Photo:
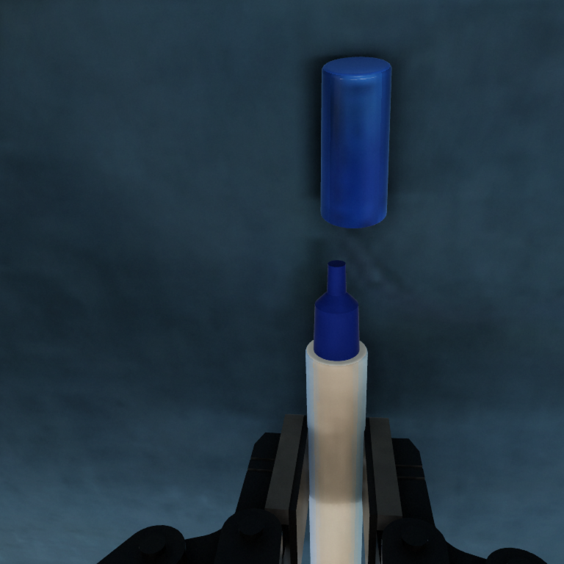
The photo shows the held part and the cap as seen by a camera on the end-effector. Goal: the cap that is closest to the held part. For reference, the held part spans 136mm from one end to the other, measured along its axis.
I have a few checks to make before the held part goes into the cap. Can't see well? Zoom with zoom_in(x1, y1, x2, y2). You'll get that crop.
zoom_in(220, 160, 480, 420)
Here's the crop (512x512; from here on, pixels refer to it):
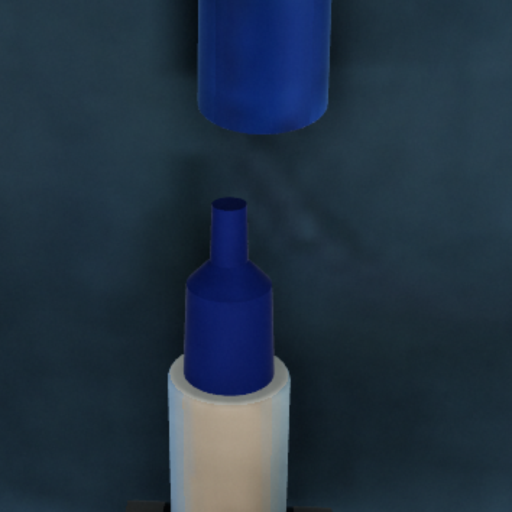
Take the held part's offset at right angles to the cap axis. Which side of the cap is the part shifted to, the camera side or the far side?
The camera side, 4 mm.
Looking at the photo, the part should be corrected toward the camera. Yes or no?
No
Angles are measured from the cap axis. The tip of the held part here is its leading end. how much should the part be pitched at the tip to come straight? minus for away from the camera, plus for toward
+11°
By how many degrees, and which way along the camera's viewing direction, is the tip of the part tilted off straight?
11° away from the camera
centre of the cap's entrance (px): (262, 102)
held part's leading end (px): (229, 203)
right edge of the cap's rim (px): (323, 102)
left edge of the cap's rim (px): (201, 102)
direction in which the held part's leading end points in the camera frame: [-0.04, -0.91, -0.41]
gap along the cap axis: 11 mm
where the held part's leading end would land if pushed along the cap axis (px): (229, 120)
